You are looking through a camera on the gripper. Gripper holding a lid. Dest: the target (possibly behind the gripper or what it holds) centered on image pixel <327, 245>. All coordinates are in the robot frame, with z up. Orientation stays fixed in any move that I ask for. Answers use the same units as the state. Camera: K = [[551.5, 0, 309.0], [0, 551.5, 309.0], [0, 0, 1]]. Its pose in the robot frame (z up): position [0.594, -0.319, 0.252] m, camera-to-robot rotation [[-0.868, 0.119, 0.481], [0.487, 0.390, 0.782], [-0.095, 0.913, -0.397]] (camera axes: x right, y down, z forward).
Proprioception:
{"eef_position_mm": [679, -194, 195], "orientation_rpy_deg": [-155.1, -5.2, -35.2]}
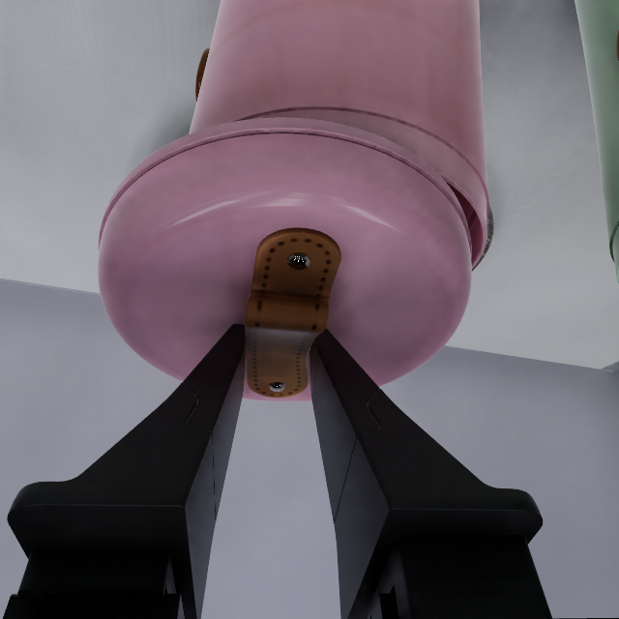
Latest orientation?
[-155.1, -5.2, -35.2]

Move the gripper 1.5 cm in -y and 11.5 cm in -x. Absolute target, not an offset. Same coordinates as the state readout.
[564, -209, 195]

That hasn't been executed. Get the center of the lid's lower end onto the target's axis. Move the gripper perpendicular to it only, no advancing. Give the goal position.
[673, -181, 195]
